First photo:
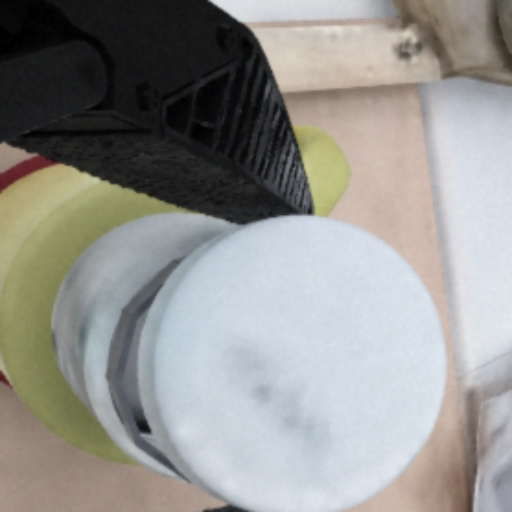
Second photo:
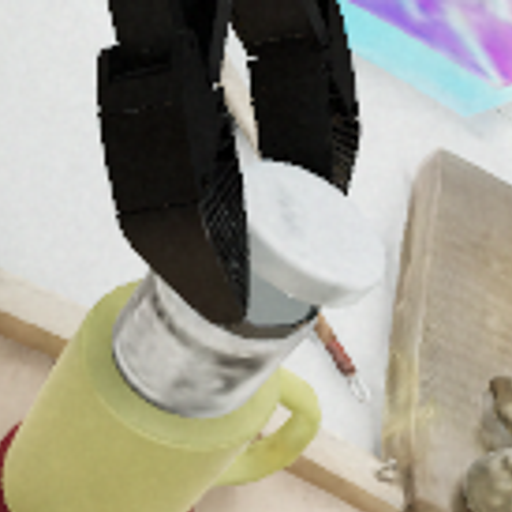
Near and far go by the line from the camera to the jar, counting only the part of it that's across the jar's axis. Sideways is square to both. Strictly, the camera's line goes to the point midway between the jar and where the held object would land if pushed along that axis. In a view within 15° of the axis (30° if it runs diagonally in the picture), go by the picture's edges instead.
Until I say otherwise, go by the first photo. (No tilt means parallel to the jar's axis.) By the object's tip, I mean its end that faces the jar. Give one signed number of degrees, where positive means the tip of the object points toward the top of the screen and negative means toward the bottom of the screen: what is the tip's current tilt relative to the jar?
-10.7

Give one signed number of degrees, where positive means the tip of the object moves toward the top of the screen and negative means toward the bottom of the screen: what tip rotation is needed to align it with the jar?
10.7

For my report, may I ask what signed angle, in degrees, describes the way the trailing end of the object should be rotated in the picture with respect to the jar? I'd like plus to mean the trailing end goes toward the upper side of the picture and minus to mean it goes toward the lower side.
-10.7°

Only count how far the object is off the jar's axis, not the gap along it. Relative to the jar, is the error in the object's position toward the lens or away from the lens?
Away from the lens

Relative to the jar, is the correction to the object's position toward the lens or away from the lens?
Toward the lens

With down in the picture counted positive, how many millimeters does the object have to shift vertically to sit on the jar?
5 mm

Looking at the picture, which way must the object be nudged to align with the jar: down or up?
Down

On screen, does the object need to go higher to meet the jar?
No
